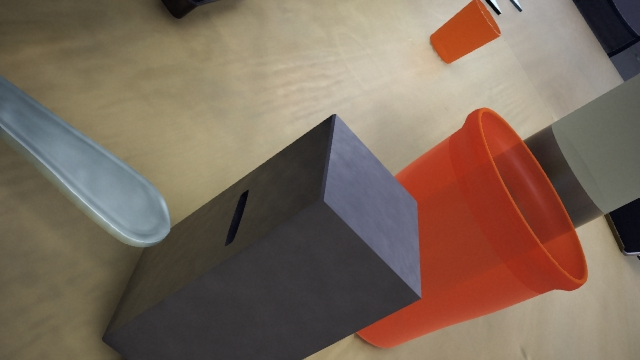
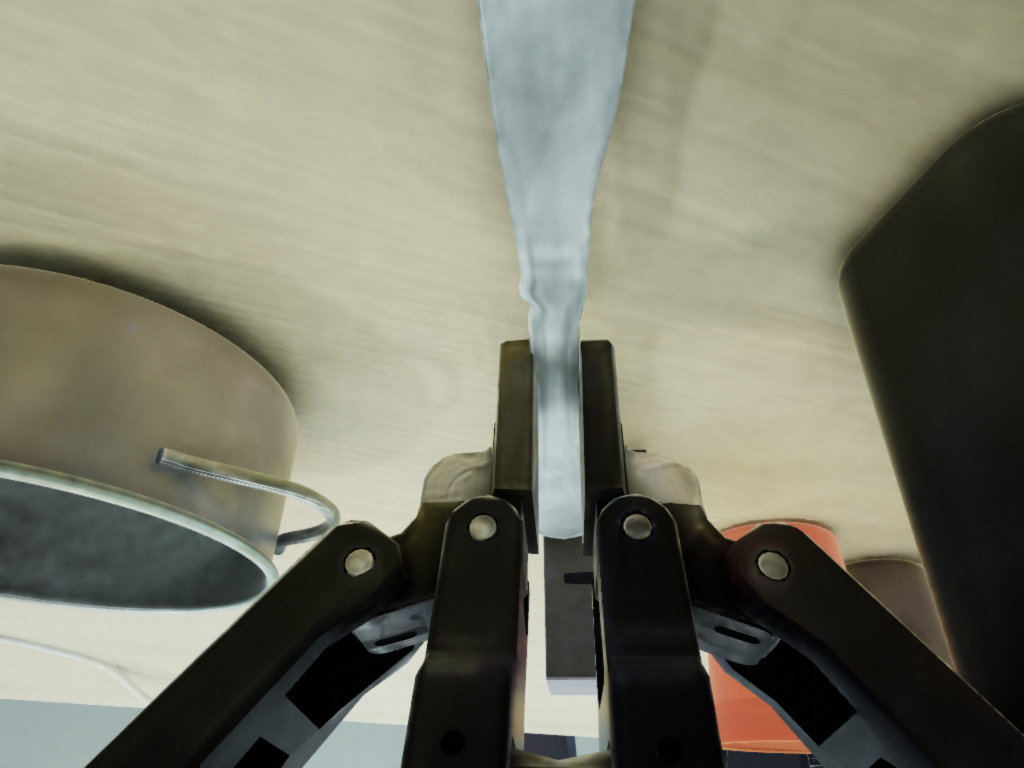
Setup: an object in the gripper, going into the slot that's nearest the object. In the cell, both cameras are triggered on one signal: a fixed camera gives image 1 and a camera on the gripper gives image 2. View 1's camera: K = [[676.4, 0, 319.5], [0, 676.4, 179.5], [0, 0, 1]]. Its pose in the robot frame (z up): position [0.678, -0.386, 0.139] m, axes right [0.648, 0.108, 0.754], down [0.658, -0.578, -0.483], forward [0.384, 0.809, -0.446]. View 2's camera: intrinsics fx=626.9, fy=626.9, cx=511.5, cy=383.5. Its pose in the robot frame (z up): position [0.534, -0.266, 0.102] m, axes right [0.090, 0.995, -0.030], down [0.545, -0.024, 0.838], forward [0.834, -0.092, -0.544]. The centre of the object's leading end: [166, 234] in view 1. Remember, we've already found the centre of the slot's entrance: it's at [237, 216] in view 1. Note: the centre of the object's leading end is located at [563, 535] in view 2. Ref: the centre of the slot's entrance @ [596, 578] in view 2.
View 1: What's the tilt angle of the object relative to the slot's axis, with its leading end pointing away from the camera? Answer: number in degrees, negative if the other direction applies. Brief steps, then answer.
If it were straight, the object would be seen about 74° from end-on
It's seen about 77° from end-on
Its rear end leans 77 - 74 = 3° farther from the camera, so its leading end points closer to the camera
=> -3
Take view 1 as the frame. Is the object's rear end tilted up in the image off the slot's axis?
No
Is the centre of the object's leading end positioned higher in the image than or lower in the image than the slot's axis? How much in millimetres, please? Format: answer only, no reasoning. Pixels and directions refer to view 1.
14.2 mm lower
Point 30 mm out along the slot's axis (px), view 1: [146, 133]
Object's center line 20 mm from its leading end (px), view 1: [97, 180]
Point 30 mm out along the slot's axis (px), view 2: [599, 546]
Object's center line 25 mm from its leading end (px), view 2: [562, 499]
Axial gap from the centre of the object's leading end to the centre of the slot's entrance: 10.7 mm
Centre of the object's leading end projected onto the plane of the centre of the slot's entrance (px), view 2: [563, 546]
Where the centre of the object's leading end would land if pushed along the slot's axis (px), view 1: [199, 262]
